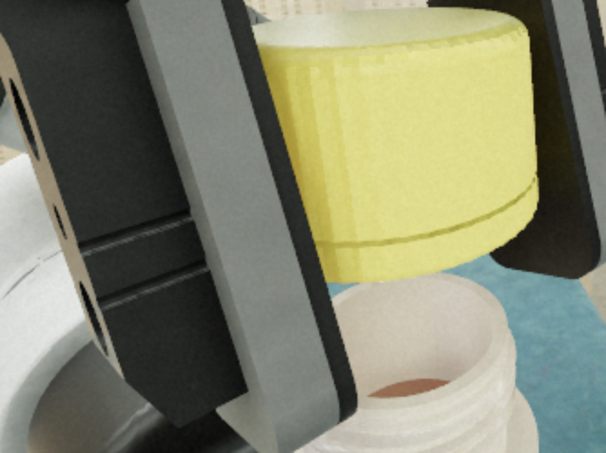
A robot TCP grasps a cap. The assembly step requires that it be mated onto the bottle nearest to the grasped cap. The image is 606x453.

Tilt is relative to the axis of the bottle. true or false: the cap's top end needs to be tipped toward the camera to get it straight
true

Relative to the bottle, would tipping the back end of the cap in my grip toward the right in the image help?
Yes

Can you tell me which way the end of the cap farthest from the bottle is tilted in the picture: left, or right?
Left

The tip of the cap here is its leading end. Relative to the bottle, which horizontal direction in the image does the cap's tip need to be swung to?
Left
